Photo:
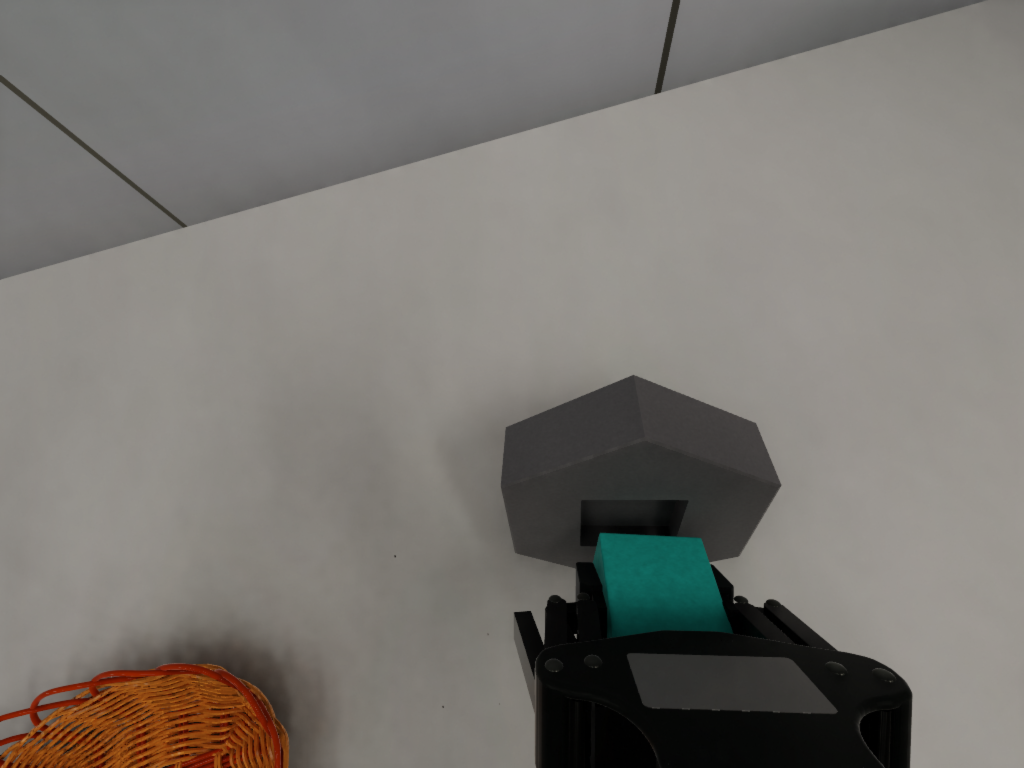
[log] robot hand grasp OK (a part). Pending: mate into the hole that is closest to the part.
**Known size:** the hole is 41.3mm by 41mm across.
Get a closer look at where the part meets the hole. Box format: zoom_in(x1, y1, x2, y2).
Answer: zoom_in(530, 440, 770, 680)
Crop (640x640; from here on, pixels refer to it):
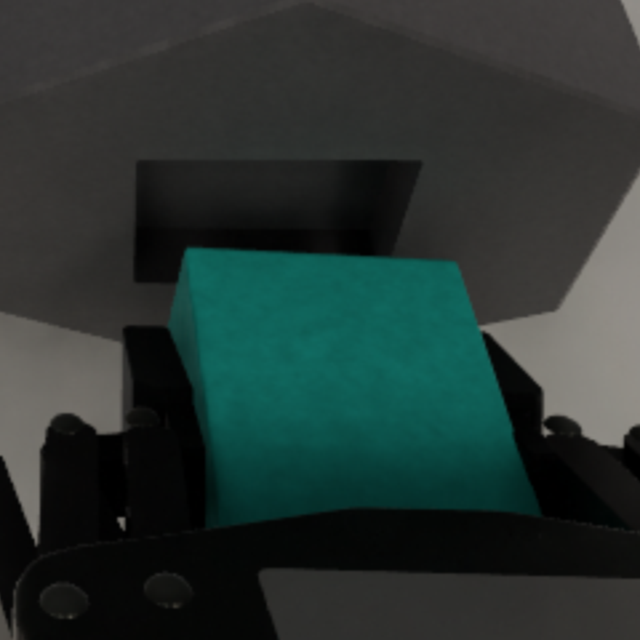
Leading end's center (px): (295, 327)
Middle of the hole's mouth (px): (266, 227)
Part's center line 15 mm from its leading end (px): (314, 420)
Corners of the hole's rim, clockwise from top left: (136, 160), (423, 160), (380, 286), (133, 283)
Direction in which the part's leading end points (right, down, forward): [0.04, -0.60, 0.80]
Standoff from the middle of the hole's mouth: 12 mm
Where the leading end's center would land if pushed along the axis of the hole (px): (284, 253)

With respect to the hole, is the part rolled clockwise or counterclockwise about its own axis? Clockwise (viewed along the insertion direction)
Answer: Clockwise

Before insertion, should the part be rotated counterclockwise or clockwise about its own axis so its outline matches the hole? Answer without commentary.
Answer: Counterclockwise

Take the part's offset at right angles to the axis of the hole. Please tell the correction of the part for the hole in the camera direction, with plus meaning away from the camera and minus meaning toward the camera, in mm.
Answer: -9 mm

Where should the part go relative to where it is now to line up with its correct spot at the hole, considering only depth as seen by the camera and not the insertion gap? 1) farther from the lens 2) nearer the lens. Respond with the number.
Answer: 2

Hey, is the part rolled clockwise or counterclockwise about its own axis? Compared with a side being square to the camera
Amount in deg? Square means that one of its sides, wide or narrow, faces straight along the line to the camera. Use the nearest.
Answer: 17.0 degrees clockwise

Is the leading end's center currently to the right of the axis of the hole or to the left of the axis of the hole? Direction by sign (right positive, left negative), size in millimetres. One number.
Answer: 2

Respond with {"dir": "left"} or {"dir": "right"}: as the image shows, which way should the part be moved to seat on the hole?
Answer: {"dir": "left"}

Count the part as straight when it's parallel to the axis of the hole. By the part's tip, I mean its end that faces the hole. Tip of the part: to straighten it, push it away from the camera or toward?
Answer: Toward

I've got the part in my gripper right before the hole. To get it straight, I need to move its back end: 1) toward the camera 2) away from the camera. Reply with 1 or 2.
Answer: 2
